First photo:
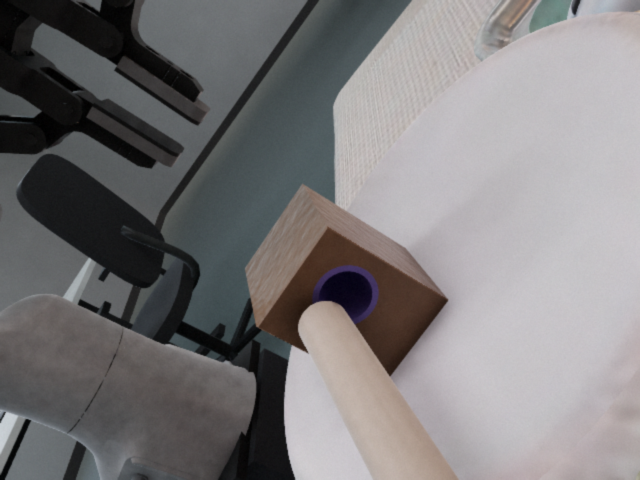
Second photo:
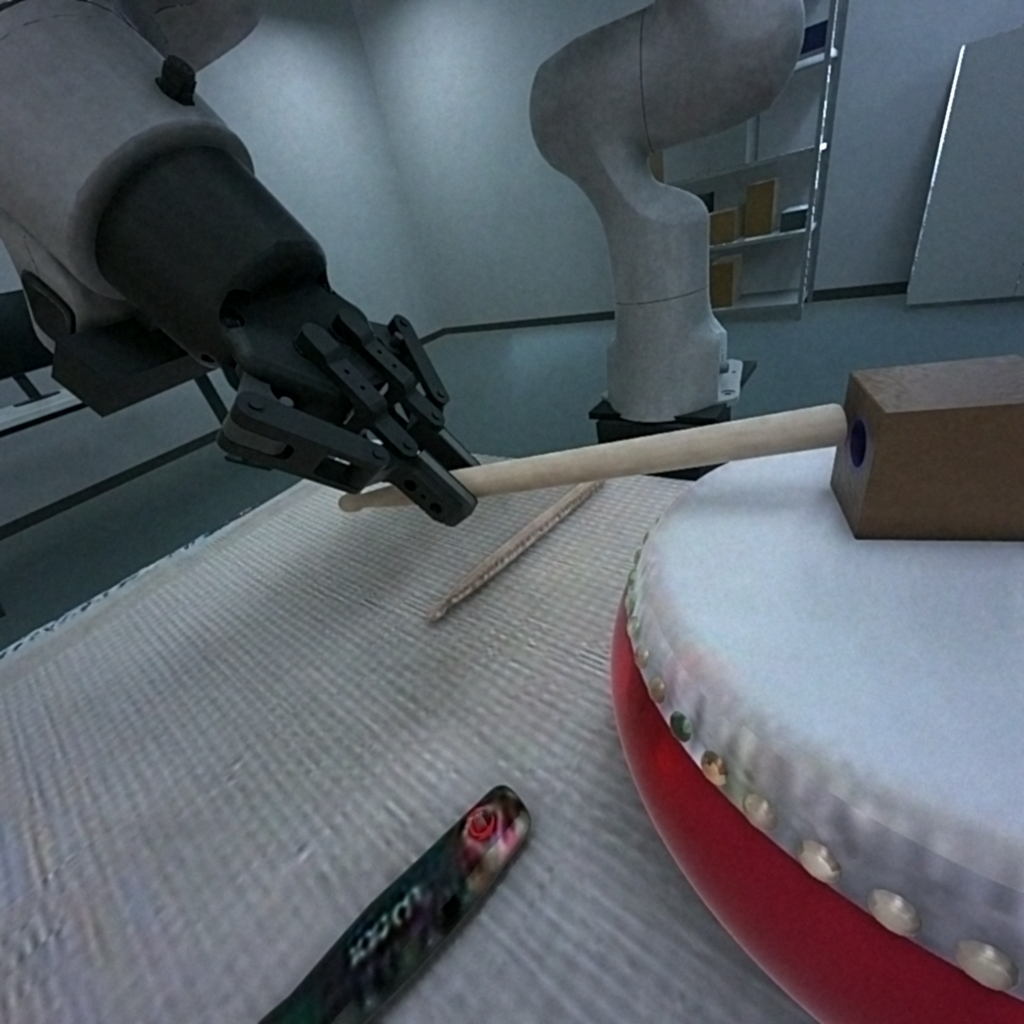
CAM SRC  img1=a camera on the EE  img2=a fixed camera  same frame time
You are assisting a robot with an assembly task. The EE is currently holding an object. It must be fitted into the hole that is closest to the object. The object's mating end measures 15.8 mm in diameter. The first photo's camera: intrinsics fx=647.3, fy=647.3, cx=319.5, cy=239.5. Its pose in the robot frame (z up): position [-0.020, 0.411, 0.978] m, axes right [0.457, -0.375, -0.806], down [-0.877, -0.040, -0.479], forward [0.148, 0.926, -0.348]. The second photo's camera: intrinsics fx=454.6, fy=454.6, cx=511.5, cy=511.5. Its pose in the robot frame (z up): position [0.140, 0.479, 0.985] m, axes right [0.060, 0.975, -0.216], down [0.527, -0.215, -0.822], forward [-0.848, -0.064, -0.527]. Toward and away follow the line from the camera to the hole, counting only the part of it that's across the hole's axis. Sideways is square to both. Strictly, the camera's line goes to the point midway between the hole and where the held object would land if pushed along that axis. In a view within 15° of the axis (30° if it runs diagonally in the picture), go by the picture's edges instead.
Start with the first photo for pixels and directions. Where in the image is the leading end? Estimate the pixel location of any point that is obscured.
[321, 320]
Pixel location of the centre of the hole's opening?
[345, 296]
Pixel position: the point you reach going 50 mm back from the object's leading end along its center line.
[381, 423]
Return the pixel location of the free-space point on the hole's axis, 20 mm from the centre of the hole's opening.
[361, 327]
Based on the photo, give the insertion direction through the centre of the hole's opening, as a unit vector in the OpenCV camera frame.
[-0.18, -0.36, 0.92]
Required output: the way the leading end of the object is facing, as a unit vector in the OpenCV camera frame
[-0.29, -0.38, 0.88]
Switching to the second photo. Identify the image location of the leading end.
[842, 424]
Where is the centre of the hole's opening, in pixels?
[857, 443]
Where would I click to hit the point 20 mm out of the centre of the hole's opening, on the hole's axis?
[792, 447]
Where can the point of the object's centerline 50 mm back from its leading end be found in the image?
[696, 447]
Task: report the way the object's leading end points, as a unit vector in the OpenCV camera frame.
[0.91, -0.11, -0.40]
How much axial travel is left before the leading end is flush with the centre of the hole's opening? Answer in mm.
3.0 mm
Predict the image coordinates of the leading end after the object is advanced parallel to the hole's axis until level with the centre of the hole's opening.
[851, 423]
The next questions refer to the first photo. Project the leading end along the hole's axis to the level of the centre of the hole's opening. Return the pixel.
[319, 316]
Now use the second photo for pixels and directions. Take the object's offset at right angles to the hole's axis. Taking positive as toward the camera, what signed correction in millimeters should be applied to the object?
+7.2 mm
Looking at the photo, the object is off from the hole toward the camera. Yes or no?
No
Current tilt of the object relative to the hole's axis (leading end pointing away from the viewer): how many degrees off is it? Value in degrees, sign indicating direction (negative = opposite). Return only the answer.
-1.1
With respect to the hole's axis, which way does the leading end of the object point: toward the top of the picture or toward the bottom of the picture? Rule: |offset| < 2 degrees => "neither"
Up
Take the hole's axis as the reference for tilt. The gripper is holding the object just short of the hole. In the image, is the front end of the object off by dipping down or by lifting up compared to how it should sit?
up
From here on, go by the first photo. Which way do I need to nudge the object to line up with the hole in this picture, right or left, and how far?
Right, 10.0 mm
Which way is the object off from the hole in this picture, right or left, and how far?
Left, 10.0 mm
